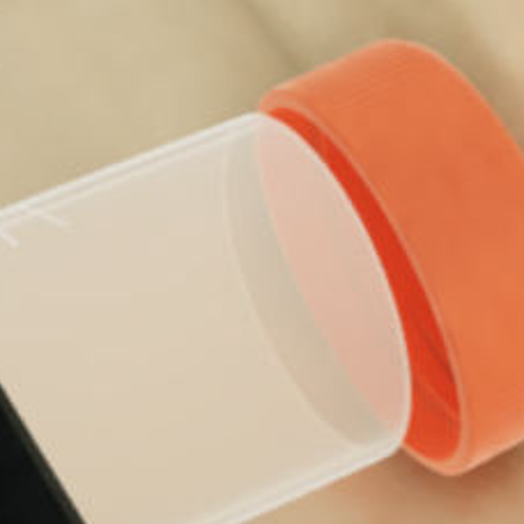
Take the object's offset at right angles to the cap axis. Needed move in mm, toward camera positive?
-1.8 mm

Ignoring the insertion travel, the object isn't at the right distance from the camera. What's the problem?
It's too close to the camera.

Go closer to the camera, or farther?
Farther.

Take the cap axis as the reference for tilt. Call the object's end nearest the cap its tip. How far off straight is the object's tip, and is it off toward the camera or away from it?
7°, away from the camera

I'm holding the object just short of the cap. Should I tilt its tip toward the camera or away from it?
Toward the camera.

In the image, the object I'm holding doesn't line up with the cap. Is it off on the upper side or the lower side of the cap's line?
upper

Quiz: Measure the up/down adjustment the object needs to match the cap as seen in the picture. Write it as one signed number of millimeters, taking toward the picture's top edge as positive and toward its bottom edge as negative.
-1.5 mm

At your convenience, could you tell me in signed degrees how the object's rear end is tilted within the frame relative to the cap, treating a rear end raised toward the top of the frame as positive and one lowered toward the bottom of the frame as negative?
+3°

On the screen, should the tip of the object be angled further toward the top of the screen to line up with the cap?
Yes
